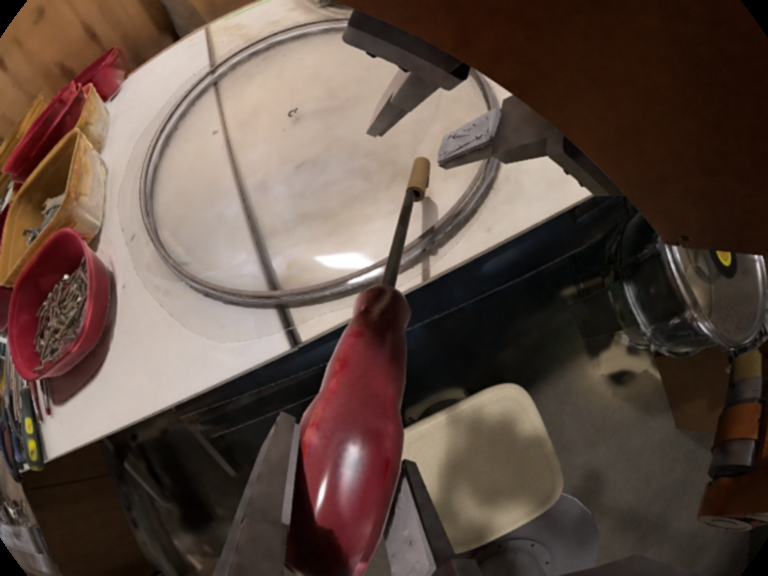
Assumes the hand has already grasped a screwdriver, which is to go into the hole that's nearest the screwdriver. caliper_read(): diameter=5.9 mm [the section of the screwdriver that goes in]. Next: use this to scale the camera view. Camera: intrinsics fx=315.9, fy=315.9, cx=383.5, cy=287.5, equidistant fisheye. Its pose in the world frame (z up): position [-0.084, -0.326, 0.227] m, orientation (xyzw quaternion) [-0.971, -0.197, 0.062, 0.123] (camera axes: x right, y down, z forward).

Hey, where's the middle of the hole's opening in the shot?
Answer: (415, 194)
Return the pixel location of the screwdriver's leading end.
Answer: (411, 189)
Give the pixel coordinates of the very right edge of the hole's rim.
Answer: (420, 195)
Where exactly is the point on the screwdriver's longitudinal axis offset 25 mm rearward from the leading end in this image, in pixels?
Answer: (406, 209)
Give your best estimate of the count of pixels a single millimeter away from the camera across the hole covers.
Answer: 1.3
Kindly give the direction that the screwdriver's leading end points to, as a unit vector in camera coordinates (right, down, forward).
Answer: [0.18, -0.70, 0.69]
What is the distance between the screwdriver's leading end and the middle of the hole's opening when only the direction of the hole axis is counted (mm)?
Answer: 1.0
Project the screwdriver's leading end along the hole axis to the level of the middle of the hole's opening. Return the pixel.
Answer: (411, 188)
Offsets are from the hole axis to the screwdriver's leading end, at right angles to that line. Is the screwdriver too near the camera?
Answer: Yes
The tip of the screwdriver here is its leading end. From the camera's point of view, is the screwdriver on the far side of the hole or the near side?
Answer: The near side
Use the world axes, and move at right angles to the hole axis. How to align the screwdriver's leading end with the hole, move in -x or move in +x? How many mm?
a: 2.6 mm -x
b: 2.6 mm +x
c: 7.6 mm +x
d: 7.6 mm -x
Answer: b
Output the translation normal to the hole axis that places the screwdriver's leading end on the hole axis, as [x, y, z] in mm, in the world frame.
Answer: [2.6, -1.0, -3.7]
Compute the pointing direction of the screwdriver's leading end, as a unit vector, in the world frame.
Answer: [-0.21, 0.84, -0.50]
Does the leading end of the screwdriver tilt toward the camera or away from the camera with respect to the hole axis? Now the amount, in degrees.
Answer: 7.3° away
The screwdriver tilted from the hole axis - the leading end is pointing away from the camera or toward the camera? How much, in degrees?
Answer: 7.3° away
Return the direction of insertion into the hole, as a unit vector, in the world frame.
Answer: [-0.20, 0.90, -0.38]
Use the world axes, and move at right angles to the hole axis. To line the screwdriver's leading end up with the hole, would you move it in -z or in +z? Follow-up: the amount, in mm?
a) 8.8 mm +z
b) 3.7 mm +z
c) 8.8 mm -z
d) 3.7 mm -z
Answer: d
